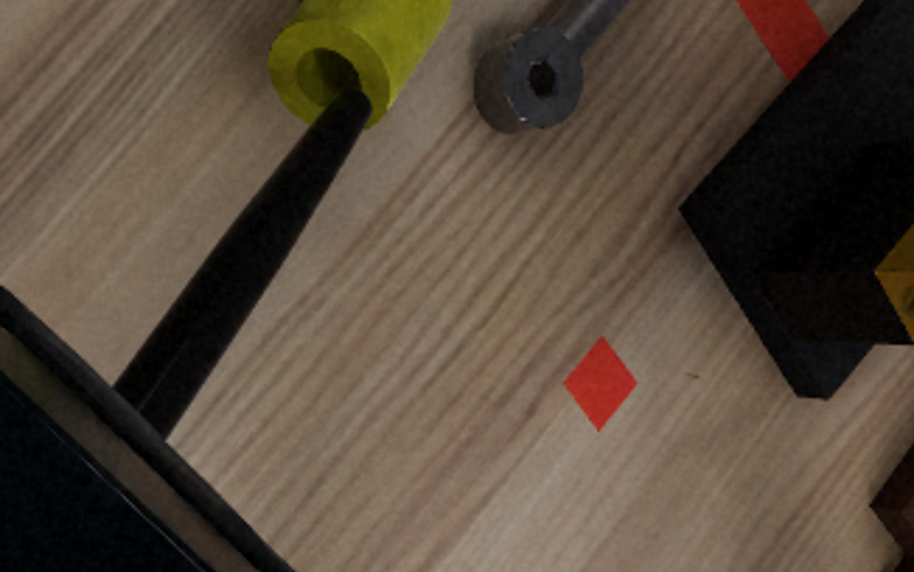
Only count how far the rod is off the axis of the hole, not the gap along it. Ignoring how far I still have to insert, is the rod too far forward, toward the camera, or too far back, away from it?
It's too far forward.
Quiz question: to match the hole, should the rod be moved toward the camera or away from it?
Away from it
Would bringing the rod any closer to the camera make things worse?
Yes
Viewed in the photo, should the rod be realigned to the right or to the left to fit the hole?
Left
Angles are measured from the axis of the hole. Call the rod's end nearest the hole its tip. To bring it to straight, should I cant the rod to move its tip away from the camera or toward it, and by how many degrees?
Tip toward the camera, 5°
